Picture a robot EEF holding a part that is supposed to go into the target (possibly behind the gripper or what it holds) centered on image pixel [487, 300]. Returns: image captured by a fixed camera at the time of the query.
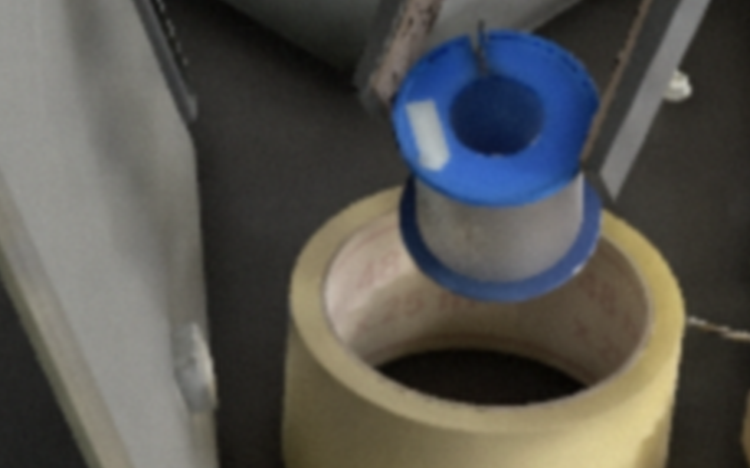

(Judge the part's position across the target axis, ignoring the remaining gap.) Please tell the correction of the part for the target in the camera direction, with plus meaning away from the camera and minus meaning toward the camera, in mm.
-5 mm

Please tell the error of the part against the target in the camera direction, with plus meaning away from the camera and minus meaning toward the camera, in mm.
+5 mm

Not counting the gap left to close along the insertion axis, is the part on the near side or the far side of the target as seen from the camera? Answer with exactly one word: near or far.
far

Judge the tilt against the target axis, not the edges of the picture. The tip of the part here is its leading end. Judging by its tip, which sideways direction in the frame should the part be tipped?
Left

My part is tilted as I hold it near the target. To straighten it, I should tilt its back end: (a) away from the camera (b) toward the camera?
a

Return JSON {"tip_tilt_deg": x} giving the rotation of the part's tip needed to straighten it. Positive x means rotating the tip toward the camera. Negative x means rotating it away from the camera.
{"tip_tilt_deg": 19}

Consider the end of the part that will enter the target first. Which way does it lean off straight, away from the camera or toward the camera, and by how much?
Away from the camera, 19°
